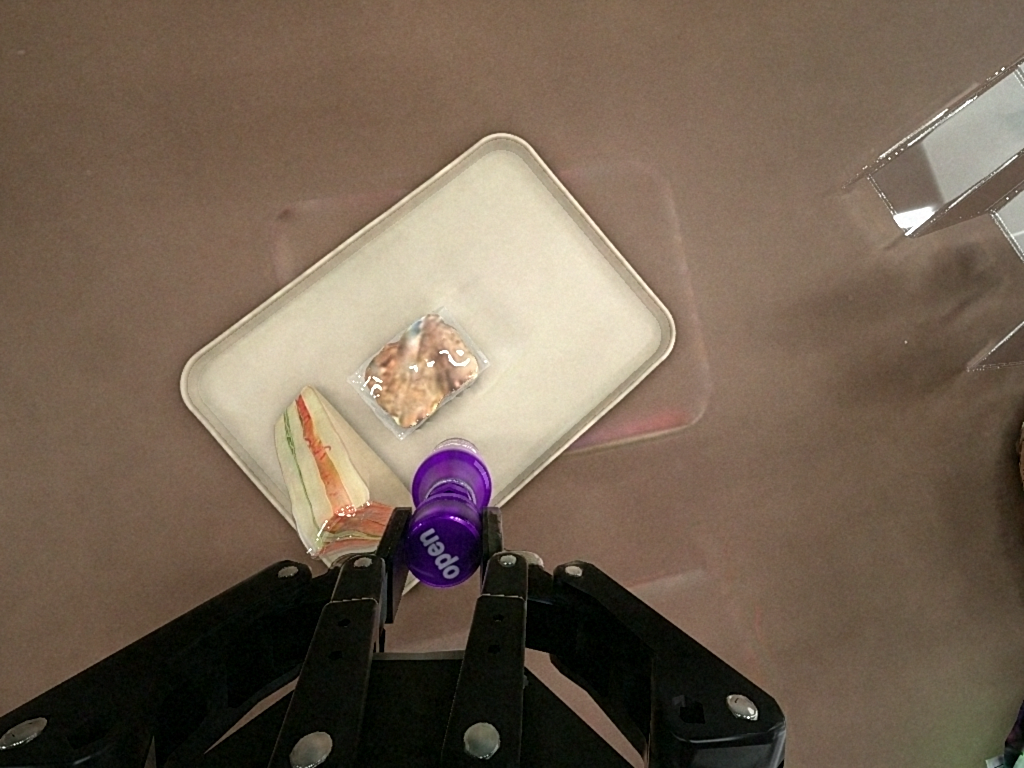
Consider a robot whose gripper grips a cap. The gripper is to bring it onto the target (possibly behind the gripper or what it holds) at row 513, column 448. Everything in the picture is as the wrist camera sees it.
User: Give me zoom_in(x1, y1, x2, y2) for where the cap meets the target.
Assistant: zoom_in(390, 440, 520, 570)
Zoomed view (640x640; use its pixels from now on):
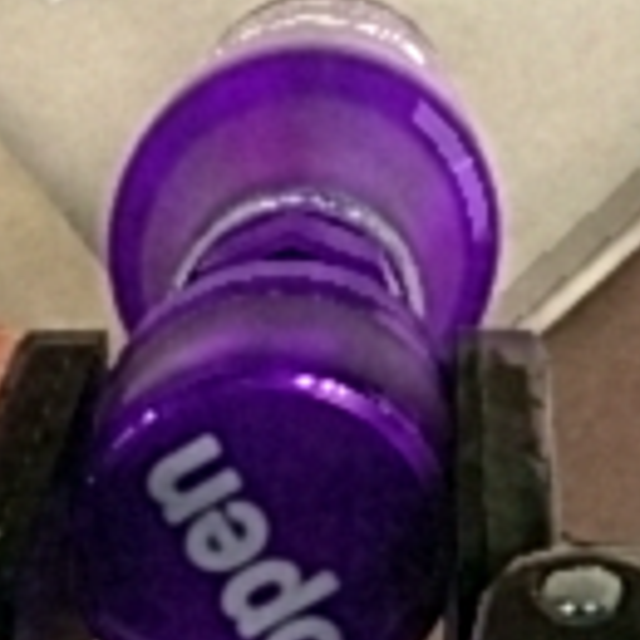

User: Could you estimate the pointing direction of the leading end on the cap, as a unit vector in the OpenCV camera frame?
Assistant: [-0.07, -0.13, 0.99]

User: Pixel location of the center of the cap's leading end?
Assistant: (283, 436)

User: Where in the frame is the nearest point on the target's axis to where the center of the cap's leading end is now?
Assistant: (276, 458)

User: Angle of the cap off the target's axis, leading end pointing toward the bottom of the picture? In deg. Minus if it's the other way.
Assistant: -11

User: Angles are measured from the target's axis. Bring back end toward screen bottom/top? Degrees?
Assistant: Toward screen top, 11°

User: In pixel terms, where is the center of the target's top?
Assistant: (290, 360)

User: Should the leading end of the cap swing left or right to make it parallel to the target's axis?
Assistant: left

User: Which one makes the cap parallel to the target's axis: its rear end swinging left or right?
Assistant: right

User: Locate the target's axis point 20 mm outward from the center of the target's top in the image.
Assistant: (282, 417)

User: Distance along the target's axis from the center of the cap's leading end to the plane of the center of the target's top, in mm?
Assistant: Unclear when looking along the axis: about 28 to 50 mm. A look from the side would settle it.

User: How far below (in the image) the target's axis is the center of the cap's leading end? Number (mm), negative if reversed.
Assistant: -2

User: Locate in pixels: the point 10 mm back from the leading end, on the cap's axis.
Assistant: (271, 500)
